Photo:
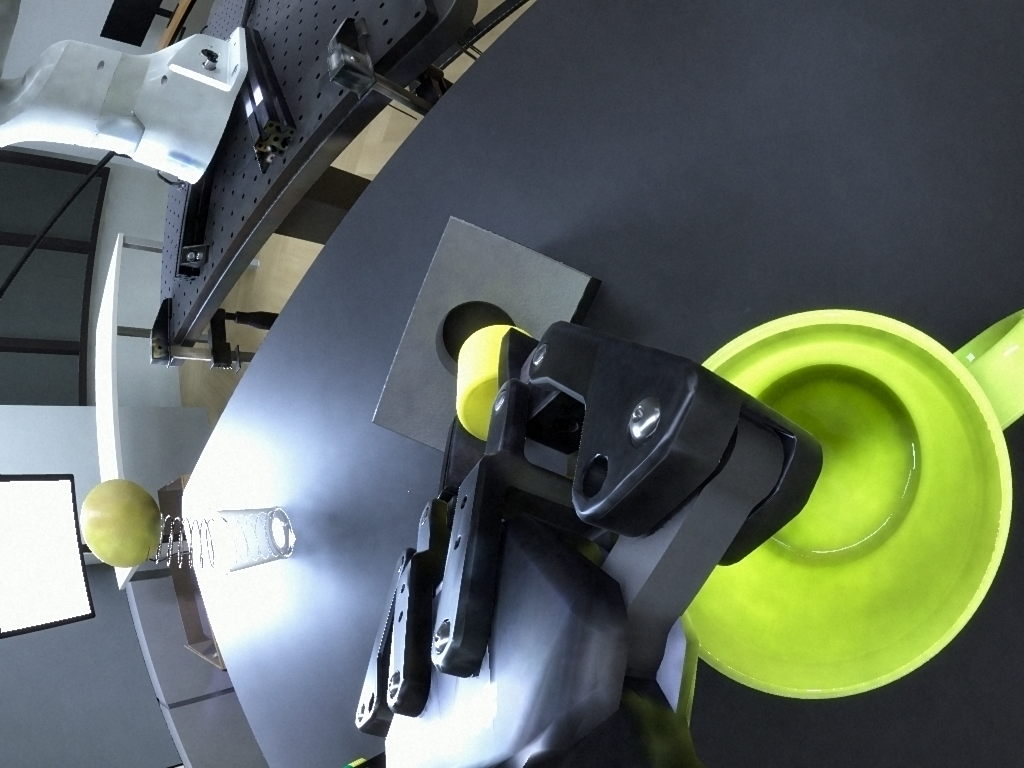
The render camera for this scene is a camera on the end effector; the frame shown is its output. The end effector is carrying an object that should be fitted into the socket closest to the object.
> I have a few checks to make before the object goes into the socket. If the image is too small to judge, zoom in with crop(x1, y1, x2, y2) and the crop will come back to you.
crop(350, 210, 600, 460)
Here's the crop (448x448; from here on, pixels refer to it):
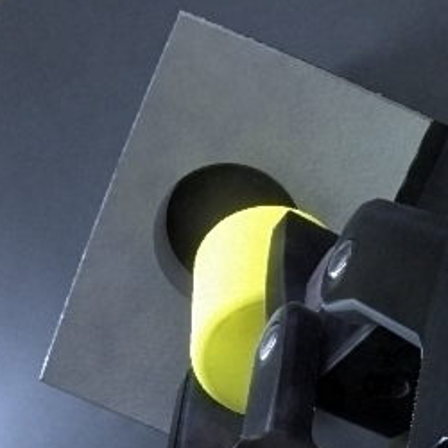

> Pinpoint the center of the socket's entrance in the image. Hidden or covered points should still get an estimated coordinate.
x=227, y=238

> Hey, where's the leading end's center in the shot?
x=269, y=271

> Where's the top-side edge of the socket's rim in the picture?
x=226, y=163

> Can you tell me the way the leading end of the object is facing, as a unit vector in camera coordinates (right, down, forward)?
[-0.06, -0.57, 0.82]

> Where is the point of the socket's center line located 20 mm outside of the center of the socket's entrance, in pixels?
x=218, y=259

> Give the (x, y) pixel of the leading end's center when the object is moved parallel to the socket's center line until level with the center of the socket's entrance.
x=270, y=262

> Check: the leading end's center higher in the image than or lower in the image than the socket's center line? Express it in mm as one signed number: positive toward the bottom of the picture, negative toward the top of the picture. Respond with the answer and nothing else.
5.3

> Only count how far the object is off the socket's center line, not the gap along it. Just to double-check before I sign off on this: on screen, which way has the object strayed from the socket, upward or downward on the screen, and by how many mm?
Downward, 5.3 mm

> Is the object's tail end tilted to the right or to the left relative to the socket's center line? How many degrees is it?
Right, 4.4°

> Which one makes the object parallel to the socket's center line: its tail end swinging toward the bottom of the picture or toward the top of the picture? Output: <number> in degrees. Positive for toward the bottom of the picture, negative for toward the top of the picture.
-18.1

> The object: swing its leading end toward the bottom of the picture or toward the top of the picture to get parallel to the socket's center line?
Down

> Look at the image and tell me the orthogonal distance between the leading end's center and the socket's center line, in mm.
10.6 mm
